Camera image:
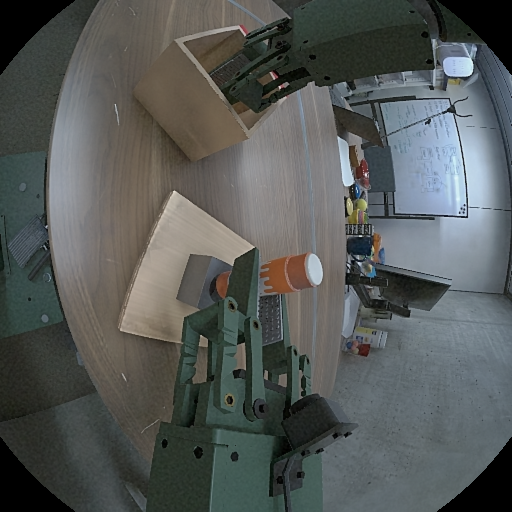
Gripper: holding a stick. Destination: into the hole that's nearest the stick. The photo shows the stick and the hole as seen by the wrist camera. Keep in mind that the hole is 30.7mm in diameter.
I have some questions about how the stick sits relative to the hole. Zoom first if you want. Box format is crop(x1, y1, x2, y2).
crop(200, 240, 330, 370)
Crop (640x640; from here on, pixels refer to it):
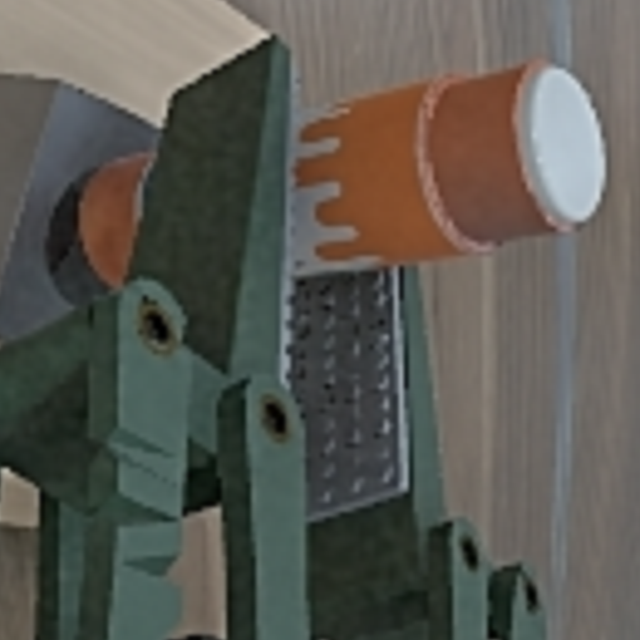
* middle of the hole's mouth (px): (106, 239)
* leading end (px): (133, 226)
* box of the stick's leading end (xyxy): [78, 159, 183, 295]
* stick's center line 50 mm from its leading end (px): (329, 190)
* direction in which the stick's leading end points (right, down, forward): [-0.74, 0.21, 0.64]
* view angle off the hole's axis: 42°
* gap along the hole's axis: 6 mm
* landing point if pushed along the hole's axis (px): (114, 222)
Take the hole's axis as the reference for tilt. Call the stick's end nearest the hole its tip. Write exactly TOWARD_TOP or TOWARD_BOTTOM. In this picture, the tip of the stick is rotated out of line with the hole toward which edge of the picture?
TOWARD_BOTTOM
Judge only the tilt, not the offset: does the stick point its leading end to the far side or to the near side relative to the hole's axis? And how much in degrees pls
far side, 5°
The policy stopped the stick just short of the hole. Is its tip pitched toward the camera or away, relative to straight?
Its tip is pitched away from the camera.
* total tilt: 16°
